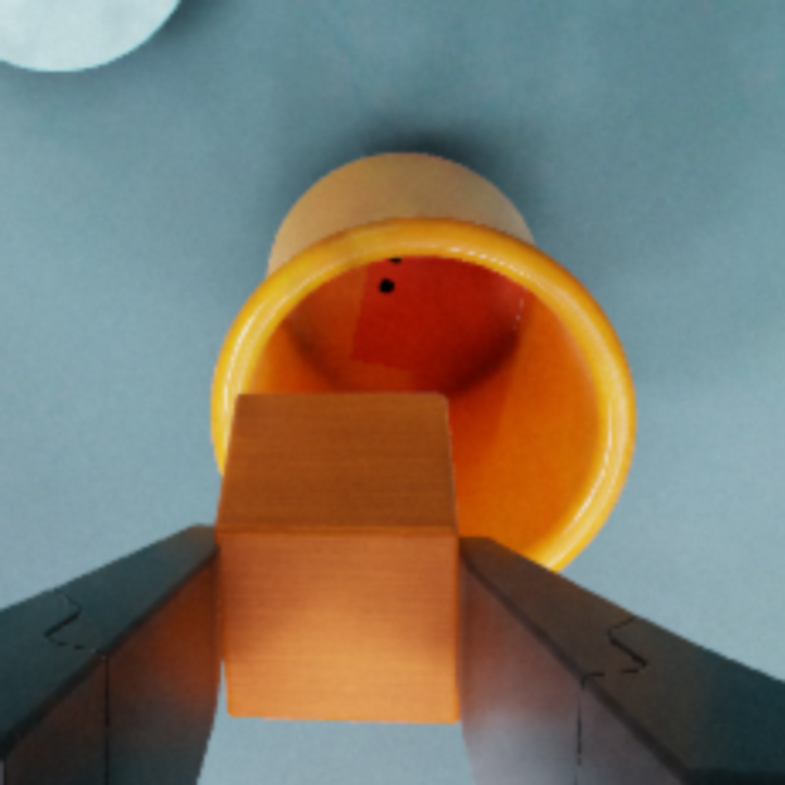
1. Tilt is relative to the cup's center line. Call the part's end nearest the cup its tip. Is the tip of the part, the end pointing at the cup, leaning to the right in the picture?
Yes
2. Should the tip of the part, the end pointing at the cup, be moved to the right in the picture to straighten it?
No
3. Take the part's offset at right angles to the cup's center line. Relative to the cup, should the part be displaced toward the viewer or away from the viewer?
Away from the viewer
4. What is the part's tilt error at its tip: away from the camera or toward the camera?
The tip is off by 8° toward the camera.
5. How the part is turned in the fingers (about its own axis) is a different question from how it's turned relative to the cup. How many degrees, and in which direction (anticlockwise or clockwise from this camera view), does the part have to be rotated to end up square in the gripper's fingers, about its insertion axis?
3°, clockwise
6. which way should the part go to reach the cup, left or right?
right
